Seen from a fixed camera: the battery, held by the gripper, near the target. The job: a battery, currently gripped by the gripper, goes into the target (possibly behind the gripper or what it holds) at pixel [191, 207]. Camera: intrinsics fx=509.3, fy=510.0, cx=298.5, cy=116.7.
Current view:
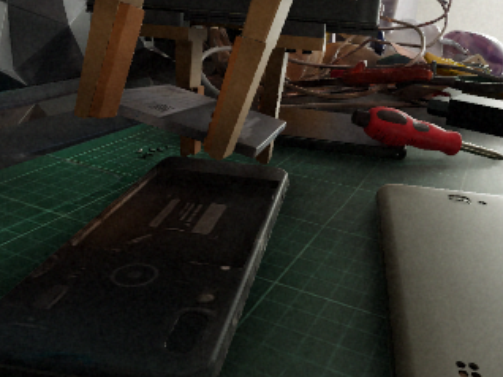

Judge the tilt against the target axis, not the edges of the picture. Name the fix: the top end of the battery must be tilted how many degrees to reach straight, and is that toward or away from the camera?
4 degrees toward the camera
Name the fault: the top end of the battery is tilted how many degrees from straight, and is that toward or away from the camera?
4 degrees away from the camera
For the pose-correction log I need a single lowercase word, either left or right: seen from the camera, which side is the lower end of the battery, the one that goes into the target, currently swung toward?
left
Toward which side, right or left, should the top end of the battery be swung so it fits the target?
left
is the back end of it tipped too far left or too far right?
right
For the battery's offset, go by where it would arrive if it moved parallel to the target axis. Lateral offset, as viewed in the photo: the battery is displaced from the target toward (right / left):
Right
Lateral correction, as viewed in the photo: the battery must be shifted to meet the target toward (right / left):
Left
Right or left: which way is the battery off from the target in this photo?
It's off to the right.
